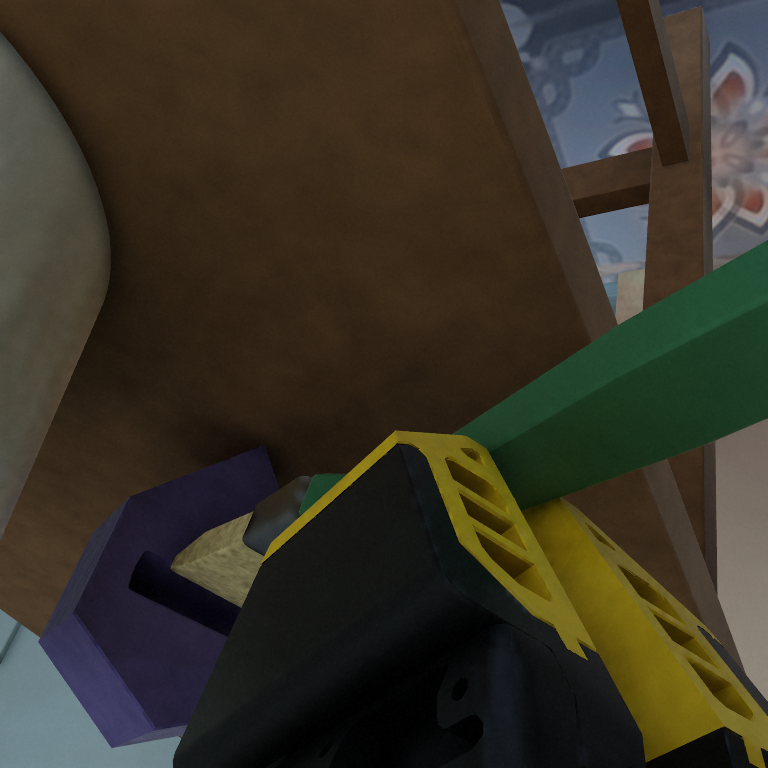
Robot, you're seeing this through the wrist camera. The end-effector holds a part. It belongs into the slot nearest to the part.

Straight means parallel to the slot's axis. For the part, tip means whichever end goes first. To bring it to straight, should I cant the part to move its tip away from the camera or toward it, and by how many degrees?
Tip toward the camera, 3°

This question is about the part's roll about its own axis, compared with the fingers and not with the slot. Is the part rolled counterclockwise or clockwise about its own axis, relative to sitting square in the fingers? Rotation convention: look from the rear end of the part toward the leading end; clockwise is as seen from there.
clockwise

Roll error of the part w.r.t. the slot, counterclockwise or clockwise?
clockwise

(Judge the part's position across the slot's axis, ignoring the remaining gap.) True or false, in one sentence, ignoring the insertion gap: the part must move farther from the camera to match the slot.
False, it must not move farther from the camera.

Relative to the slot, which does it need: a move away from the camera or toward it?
toward
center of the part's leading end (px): [236, 596]
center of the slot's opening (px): [204, 601]
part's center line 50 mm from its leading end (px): [316, 556]
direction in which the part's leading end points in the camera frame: [-0.54, 0.38, 0.75]
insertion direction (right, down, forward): [-0.56, 0.43, 0.71]
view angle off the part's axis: 26°
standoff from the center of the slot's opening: 3.1 mm
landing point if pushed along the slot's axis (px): [231, 598]
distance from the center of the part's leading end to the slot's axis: 8.8 mm
